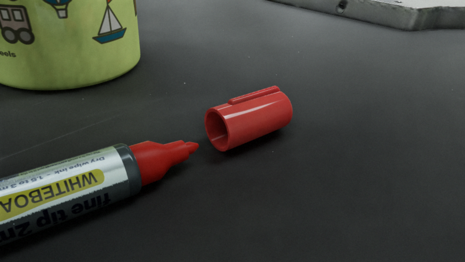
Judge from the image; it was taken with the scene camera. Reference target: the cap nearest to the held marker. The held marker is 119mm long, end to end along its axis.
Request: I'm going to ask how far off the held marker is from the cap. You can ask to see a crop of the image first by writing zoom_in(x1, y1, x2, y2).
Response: zoom_in(120, 80, 270, 230)
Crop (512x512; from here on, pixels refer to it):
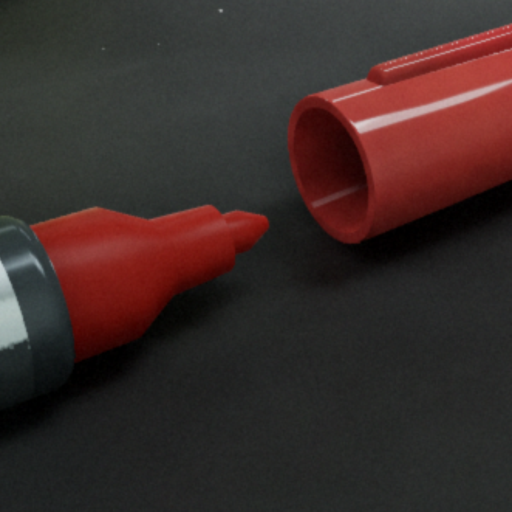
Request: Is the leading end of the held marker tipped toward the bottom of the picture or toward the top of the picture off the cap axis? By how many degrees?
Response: Down, 1 degree
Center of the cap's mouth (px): (329, 170)
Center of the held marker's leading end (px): (267, 221)
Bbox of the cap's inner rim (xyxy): [293, 107, 367, 233]
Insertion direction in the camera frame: [0.80, -0.29, 0.53]
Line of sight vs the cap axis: 61 degrees
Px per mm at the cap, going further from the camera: 4.2
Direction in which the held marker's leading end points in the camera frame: [0.80, -0.27, 0.53]
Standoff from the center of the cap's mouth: 10 mm
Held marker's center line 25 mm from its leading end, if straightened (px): (53, 300)
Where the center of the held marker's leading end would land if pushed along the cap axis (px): (339, 195)
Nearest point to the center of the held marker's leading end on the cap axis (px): (256, 196)
